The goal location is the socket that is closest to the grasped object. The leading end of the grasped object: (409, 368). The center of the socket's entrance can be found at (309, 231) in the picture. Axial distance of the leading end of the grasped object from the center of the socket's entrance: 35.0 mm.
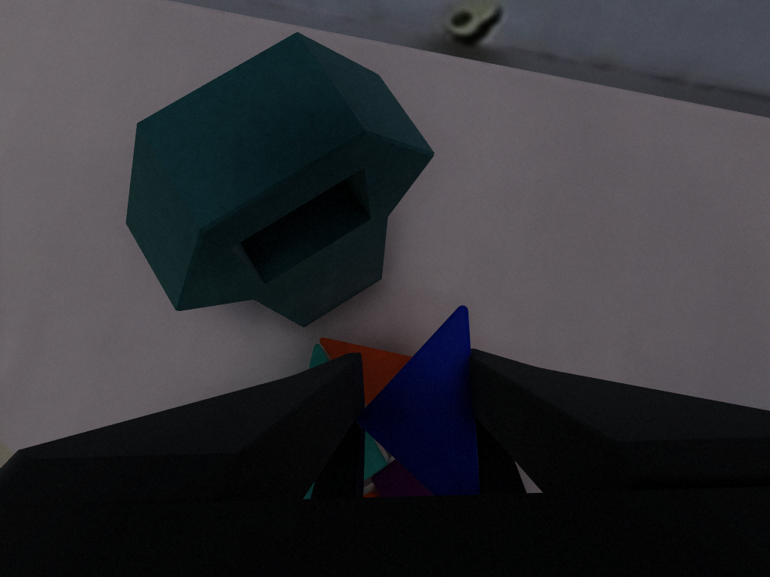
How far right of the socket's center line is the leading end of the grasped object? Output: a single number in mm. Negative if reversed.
+2.0

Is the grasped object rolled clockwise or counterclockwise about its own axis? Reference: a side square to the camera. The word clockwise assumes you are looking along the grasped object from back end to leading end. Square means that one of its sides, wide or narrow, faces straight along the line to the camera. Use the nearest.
clockwise

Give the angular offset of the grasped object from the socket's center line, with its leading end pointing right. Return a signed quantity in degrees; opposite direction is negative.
-14

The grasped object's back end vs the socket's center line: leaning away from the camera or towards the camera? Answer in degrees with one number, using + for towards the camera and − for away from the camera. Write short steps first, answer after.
If it were straight, the grasped object would be seen about 87° from end-on
It's seen about 86° from end-on
Its back end leans 87 - 86 = 1° towards the camera, so its leading end points away from the camera
=> +1

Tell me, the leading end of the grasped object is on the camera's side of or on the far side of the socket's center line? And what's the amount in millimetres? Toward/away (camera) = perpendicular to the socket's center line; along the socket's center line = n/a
camera's side, 2.0 mm

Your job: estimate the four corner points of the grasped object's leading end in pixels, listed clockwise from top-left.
(462, 302), (451, 329), (366, 423), (353, 419)

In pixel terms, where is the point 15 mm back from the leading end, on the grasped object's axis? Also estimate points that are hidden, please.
(467, 422)

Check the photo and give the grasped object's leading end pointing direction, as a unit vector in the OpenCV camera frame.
[-0.73, -0.66, 0.19]

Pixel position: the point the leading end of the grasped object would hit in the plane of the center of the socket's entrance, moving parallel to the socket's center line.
(315, 224)

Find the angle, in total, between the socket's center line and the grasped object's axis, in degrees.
15 degrees
